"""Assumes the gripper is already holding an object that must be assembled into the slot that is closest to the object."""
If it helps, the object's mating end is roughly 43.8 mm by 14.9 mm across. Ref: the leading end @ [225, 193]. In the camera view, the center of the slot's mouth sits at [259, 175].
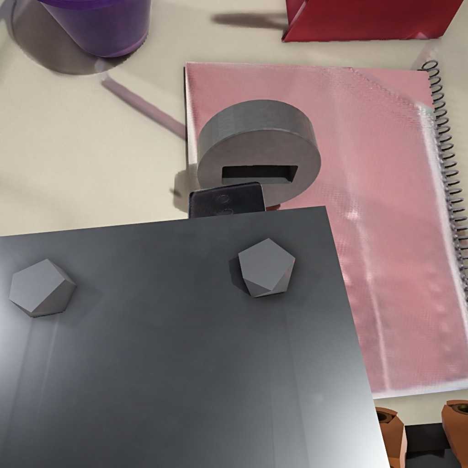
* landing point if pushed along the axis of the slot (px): [224, 171]
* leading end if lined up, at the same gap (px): [261, 196]
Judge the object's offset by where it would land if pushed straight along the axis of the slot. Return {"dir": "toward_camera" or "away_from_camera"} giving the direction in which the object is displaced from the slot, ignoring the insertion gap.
{"dir": "toward_camera"}
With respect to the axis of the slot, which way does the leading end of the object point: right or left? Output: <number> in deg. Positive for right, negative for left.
-1
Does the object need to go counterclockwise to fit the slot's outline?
No
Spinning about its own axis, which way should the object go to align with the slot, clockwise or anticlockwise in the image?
It should go clockwise.
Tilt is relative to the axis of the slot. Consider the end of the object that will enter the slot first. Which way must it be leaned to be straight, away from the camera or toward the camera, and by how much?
Toward the camera, 6°
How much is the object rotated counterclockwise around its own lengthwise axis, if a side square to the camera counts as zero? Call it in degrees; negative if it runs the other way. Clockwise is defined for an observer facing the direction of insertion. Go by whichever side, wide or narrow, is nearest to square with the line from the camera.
6
